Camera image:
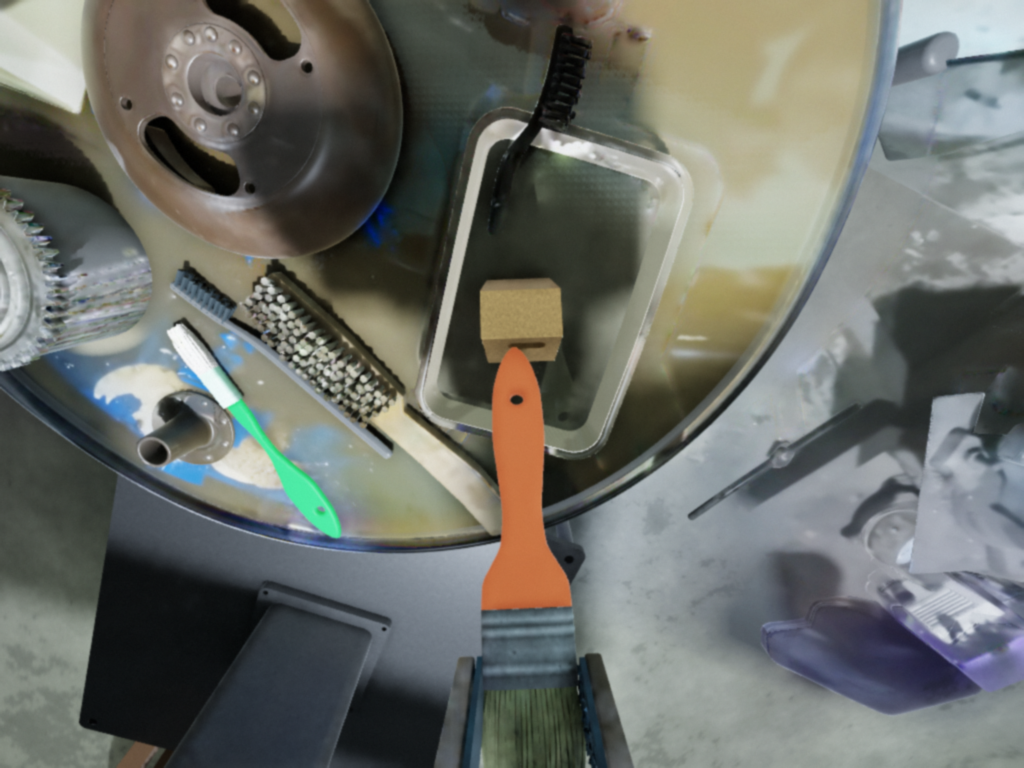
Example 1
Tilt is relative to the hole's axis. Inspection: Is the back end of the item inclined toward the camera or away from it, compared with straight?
The back end is inclined 11° toward the camera.
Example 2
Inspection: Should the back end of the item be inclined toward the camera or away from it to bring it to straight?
The back end should be inclined 11° away from the camera.
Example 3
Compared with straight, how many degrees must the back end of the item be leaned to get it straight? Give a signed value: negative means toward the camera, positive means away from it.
+11°
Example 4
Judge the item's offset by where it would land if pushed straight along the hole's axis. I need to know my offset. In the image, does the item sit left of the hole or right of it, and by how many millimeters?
Left of it, 6.1 mm
